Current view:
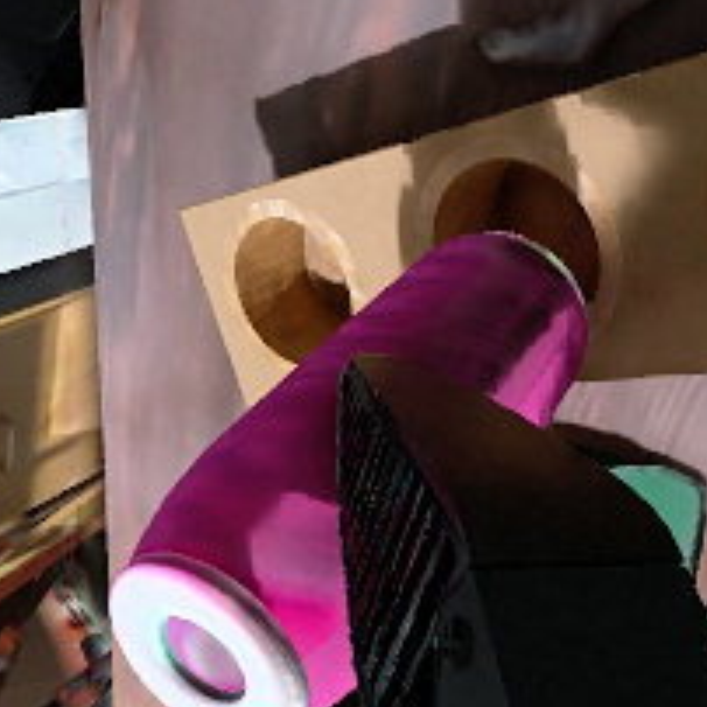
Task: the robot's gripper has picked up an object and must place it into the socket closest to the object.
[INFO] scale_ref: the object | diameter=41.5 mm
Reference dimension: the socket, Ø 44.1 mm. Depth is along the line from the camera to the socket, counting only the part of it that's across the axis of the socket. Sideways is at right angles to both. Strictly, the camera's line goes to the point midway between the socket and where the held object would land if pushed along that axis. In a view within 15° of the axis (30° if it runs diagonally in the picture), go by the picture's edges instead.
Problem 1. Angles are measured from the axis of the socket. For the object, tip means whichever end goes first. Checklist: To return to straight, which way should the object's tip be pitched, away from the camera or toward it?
The tip should be pitched 2.4° toward the camera.
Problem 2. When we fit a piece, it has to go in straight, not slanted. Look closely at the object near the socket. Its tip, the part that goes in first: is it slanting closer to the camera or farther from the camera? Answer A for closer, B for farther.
B
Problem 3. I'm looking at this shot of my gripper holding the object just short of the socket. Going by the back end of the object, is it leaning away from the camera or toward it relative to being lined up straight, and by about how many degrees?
Toward the camera, 2.4°
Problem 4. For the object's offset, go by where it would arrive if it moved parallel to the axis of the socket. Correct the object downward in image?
No
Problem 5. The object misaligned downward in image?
Yes
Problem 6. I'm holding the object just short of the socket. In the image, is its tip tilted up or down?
Up
